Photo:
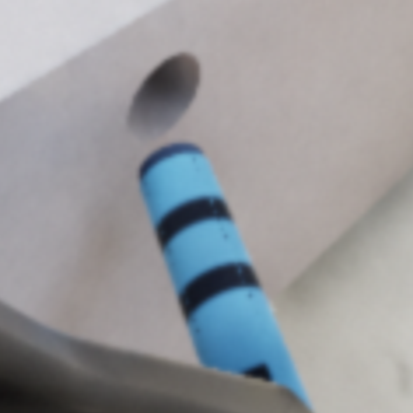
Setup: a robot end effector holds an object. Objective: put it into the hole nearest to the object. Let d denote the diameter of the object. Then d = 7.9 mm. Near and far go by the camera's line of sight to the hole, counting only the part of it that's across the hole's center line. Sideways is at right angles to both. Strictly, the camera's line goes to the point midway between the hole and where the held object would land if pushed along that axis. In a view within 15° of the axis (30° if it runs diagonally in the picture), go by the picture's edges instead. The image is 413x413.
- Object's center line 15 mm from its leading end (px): (221, 297)
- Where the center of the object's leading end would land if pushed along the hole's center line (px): (131, 128)
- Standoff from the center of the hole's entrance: 6.2 mm
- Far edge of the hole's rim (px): (183, 114)
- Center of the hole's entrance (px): (165, 97)
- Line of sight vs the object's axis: 59°
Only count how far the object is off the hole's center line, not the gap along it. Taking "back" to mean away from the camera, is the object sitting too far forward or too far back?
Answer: too far forward
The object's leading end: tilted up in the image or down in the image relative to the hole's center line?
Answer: Up
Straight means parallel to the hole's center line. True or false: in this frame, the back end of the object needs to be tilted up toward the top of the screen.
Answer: True
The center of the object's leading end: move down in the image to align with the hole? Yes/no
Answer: No
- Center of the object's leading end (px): (169, 162)
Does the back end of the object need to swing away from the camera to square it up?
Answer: Yes
